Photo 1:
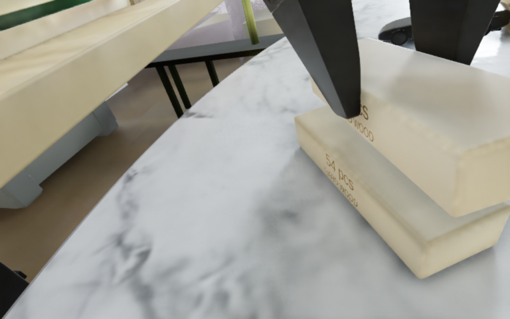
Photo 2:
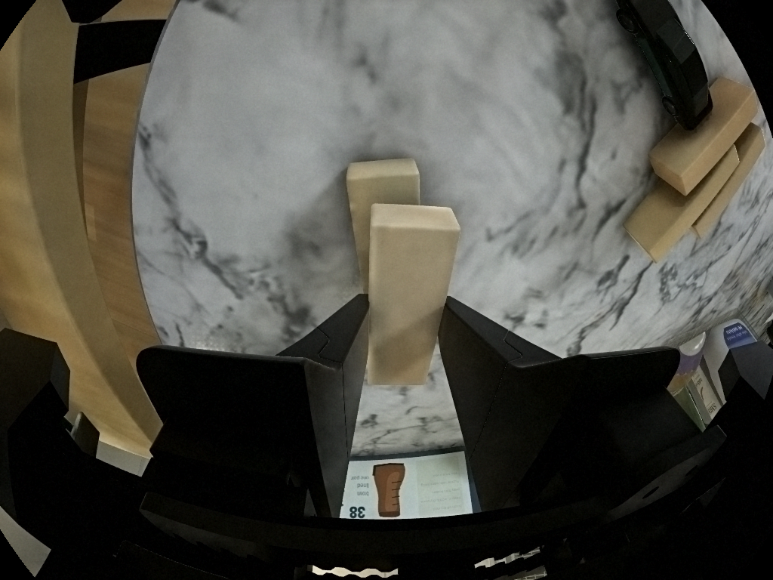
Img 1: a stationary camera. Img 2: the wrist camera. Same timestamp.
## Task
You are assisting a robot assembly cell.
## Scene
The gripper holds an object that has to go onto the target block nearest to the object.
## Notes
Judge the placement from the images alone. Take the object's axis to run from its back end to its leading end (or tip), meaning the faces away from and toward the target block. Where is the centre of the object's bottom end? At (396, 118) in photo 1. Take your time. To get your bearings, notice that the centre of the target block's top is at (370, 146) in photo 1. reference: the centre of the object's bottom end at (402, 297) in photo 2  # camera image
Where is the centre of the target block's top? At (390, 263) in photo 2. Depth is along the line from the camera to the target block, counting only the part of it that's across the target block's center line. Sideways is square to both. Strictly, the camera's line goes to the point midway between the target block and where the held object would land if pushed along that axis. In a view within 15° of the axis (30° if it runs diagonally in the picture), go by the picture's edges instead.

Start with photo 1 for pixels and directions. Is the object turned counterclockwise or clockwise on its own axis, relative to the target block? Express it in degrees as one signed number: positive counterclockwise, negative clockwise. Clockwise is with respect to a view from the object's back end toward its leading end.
-7
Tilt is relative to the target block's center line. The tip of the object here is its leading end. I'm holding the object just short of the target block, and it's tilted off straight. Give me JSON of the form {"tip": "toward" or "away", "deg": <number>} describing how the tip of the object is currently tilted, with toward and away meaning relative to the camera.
{"tip": "toward", "deg": 2}
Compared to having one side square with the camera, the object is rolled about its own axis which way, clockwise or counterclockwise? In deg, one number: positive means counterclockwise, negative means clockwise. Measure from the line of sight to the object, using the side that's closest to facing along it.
32
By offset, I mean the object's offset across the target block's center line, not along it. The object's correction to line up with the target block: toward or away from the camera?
Away
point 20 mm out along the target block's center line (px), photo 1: (370, 92)
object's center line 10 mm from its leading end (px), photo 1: (395, 86)
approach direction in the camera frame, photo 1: [0.24, 0.78, 0.58]
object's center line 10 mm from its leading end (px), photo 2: (404, 315)
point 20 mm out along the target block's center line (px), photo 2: (392, 300)
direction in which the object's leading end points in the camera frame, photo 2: [-0.02, -0.63, 0.77]
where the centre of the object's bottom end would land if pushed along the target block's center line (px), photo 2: (400, 275)
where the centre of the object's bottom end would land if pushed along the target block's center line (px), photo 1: (393, 152)
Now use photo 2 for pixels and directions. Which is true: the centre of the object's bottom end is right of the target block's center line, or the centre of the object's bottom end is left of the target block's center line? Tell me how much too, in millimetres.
right, 3.6 mm
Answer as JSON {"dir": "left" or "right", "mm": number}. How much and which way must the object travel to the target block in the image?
{"dir": "left", "mm": 3.6}
